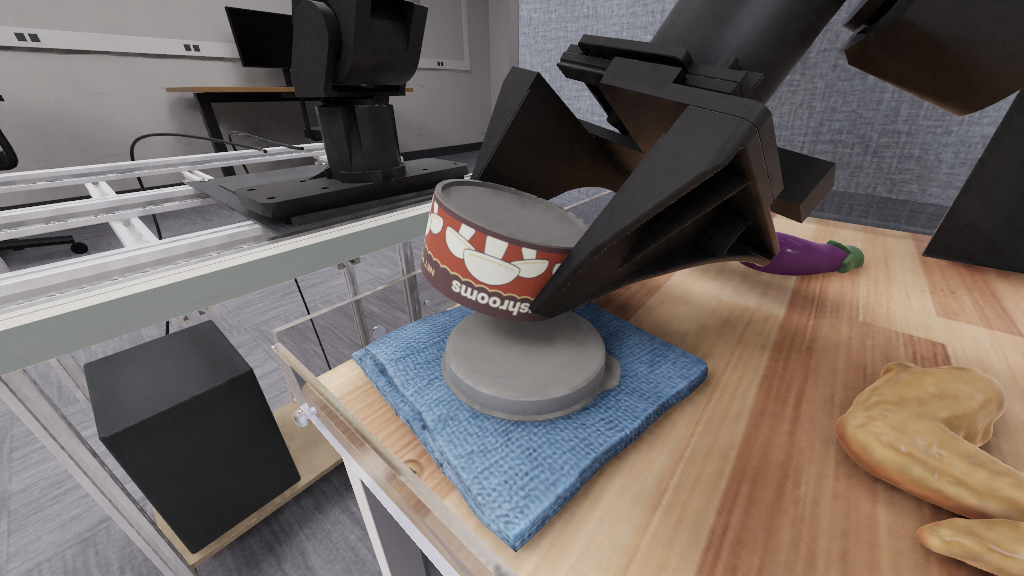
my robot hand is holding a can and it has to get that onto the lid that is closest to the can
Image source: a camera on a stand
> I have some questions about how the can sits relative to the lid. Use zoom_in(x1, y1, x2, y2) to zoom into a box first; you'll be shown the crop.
zoom_in(300, 90, 660, 450)
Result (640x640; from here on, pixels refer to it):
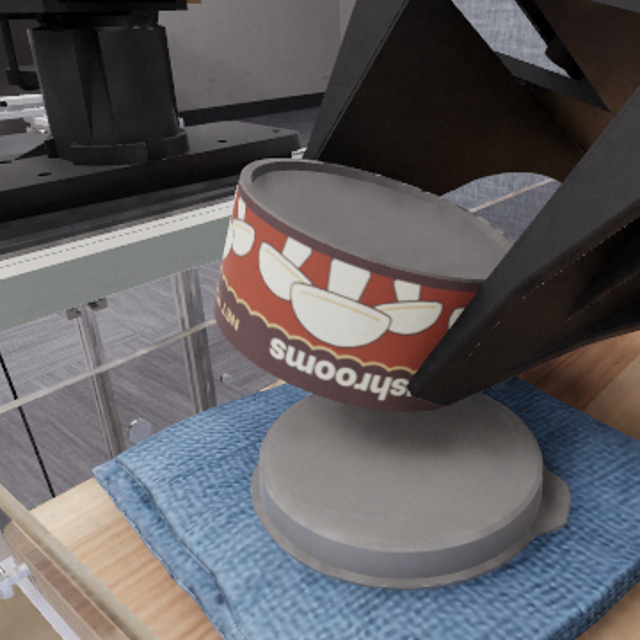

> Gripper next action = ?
Swing the can's top 17 deg left, pivoting on its lower end. Move the can 11.4 mm right and 23.1 mm closer to the camera. Then guide it straight on.

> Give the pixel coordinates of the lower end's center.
(350, 330)

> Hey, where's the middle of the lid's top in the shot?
(400, 444)

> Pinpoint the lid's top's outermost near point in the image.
(406, 550)

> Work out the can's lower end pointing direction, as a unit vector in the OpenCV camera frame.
[-0.29, 0.84, 0.45]

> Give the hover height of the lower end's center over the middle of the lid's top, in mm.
17.0 mm

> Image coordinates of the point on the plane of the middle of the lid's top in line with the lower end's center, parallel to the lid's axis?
(351, 389)
